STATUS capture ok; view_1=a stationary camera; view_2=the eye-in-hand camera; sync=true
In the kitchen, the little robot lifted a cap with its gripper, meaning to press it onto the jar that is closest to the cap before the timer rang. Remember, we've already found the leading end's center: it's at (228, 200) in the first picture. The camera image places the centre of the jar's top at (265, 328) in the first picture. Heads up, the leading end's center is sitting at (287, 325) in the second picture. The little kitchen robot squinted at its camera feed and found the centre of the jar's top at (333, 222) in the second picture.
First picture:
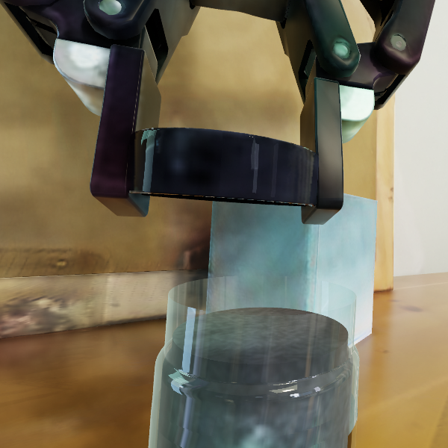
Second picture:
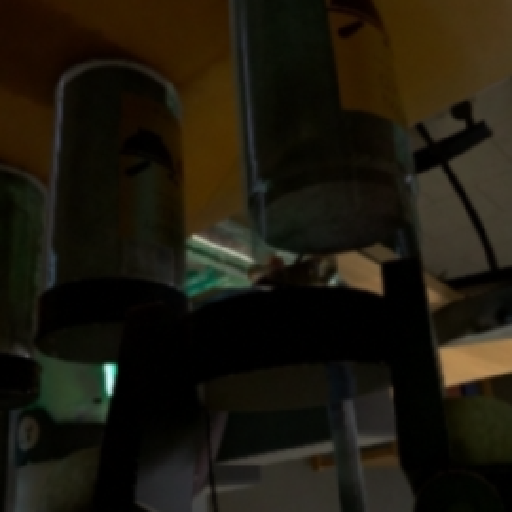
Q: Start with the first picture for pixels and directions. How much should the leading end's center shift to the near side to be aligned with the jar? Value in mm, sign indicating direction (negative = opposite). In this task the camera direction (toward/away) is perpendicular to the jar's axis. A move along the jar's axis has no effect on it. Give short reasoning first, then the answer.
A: The first picture: leading end at (228, 200), jar at (265, 328)
The second picture: leading end at (287, 325), jar at (333, 222)
Let g be the gap along the axis, d the offset away from the first picture's camera, and s the offset to the right in the first picture
s ≈ -10.3 mm
In the first picture it looks 30.7 mm out along the axis: 0.95 g + 0.3 d + 0.02 s = 30.7
In the second picture it looks 19.0 mm out along the axis: 0.89 g - 0.46 d - 0.06 s = 19.0
Solving: g = 28.0 mm, d = 14.3 mm
=> 14.3

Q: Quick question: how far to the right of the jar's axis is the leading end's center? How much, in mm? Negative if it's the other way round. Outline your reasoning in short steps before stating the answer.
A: Leading end at (228, 200), jar at (265, 328)
Gap along the axis ≈ 28.0 mm
Pushed straight on, it lands at (220, 311)
Its miss has a component of 45.2 px left
Scale that way ≈ 4.41 px/mm
Offset = 45.2 / 4.41 = 10.2 mm
=> -10.2

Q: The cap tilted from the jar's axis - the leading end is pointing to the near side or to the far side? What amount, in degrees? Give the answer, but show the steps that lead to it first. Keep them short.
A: If it were straight, the cap would be seen about 92° from end-on
It's seen about 91° from end-on
Its tail end leans 92 - 91 = 1° to the near side, so its leading end points to the far side
=> 1 degree to the far side

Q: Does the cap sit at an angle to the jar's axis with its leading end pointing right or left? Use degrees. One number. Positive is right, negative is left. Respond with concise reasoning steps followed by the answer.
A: Leading end at (228, 200)
10 mm back along its center line: (231, 161)
If it were straight, that would be at (231, 161)
The difference has a component of 0.1 px left
At about 4.13 px/mm, that's 0.1 / 4.13 = 0.0 mm
Its tail end leans asin(0.0 / 10) = 0° that way
=> 0
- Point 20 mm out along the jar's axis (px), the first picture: (271, 237)
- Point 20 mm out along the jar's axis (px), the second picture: (344, 301)
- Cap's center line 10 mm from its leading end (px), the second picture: (291, 375)
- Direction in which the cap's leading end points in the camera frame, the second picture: [-0.11, -0.93, 0.35]
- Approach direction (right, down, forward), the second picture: [-0.11, -0.92, 0.37]
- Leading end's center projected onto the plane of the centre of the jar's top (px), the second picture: (275, 203)
